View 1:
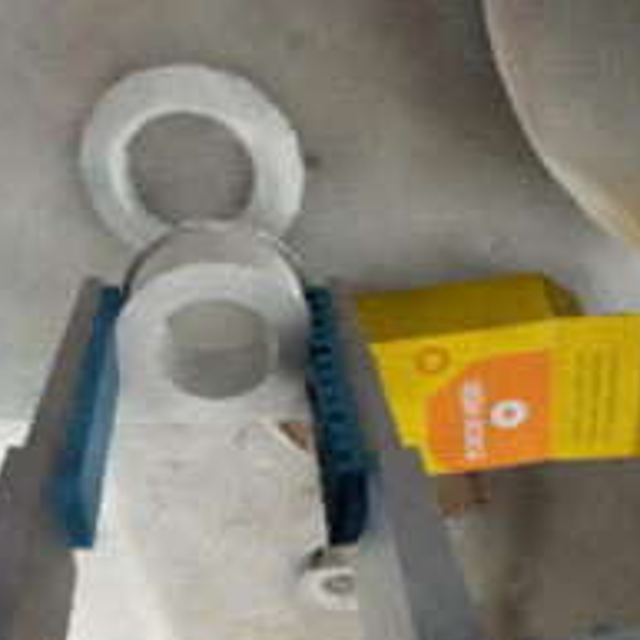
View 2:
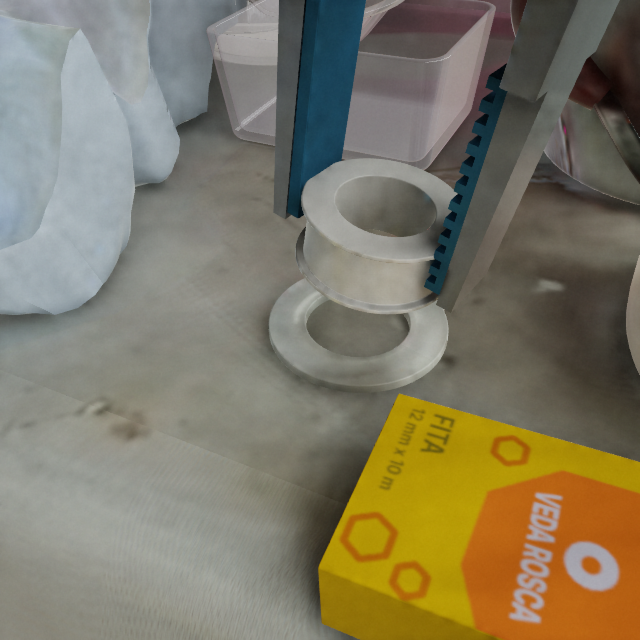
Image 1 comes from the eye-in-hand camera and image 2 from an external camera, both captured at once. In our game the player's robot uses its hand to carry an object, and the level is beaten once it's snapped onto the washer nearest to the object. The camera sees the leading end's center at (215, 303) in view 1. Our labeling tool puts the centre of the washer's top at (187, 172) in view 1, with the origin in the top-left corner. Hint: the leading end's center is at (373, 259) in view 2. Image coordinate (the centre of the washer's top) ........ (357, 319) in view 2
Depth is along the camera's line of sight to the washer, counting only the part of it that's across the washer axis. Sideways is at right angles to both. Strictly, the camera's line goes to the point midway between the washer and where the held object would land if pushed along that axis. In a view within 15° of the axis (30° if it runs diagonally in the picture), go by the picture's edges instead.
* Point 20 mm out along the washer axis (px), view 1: (166, 212)
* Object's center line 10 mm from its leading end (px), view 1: (215, 334)
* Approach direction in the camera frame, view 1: [0.14, -0.39, 0.91]
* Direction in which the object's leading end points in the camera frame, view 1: [-0.03, -0.38, 0.92]
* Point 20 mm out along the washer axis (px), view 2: (358, 262)
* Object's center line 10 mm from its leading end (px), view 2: (381, 224)
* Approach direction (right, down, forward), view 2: [0.03, 0.76, 0.65]
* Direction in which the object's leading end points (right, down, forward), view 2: [-0.11, 0.70, 0.71]
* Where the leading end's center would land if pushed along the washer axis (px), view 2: (371, 361)
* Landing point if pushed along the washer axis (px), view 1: (241, 223)

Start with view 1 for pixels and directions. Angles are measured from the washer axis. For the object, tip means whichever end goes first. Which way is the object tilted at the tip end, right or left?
Left

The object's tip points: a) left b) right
a

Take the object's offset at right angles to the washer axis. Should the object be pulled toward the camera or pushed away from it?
pulled

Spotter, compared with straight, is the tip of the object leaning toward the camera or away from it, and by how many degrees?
Away from the camera, 4°

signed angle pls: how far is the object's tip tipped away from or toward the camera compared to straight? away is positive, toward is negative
+4°
